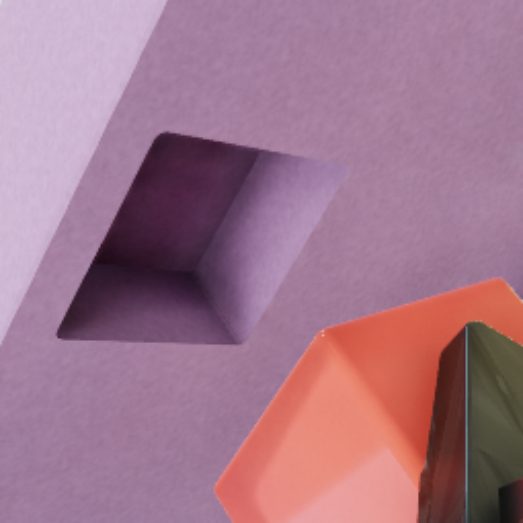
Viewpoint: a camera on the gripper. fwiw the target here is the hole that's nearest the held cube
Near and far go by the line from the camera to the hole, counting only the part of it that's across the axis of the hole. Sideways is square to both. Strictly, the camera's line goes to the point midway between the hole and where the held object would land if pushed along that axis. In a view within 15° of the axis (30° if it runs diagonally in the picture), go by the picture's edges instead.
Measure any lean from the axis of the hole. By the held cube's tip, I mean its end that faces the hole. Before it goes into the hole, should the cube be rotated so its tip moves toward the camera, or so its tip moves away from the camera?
It should be rotated so its tip moves away from the camera.

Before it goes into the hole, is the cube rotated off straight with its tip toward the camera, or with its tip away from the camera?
It's rotated with its tip toward the camera.

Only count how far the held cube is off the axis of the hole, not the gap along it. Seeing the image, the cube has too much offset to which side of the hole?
The right
